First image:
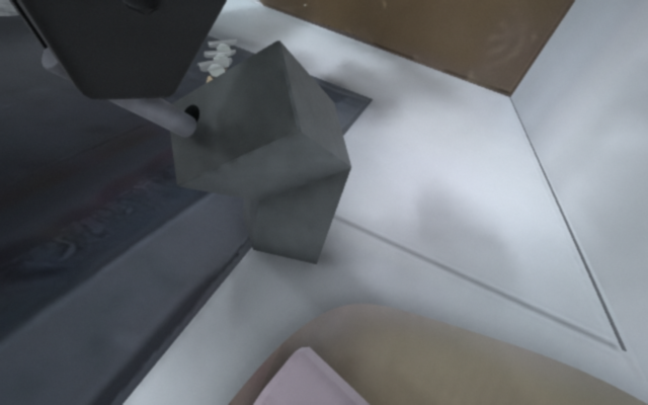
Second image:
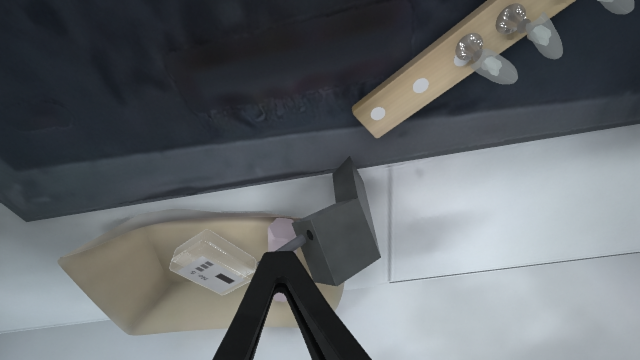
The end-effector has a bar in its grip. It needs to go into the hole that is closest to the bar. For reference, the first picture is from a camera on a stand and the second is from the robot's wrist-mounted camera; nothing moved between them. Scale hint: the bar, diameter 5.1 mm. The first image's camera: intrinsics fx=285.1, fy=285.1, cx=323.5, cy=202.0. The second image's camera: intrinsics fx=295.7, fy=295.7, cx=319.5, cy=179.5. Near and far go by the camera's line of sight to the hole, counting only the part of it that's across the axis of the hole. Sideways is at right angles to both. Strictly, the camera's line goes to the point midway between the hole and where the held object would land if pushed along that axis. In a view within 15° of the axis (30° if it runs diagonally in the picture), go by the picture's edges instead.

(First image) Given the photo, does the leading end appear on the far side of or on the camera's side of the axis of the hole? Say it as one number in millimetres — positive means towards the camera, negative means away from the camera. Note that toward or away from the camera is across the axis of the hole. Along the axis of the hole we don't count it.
3.3

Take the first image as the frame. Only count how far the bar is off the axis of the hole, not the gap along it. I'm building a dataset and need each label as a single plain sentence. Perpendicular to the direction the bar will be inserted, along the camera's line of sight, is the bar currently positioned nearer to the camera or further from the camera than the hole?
It is positioned nearer to the camera.

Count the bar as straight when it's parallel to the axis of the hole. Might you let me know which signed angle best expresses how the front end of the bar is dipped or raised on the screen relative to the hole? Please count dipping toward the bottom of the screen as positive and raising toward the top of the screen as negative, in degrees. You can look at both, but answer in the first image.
+5°

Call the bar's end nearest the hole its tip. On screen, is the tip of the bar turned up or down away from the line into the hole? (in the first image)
down

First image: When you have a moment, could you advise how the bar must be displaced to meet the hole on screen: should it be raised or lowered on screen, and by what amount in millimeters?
Raised, 2.7 mm

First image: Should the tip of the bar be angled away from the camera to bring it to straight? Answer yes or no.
no

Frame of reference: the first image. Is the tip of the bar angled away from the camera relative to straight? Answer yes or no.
yes
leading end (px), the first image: x=188, y=127
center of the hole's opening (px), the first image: x=190, y=116
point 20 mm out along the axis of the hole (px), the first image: x=100, y=74
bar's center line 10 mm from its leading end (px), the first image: x=150, y=106
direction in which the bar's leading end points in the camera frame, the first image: [0.31, 0.17, 0.94]
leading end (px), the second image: x=303, y=238
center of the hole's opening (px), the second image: x=309, y=235
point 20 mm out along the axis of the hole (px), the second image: x=275, y=252
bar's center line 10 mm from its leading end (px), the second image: x=287, y=248
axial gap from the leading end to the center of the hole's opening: 2.1 mm
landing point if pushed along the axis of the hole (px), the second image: x=306, y=236
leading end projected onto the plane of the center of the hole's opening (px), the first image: x=195, y=130

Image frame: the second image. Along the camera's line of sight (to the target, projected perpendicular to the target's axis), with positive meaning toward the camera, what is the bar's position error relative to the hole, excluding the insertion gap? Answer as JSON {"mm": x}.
{"mm": -4.3}
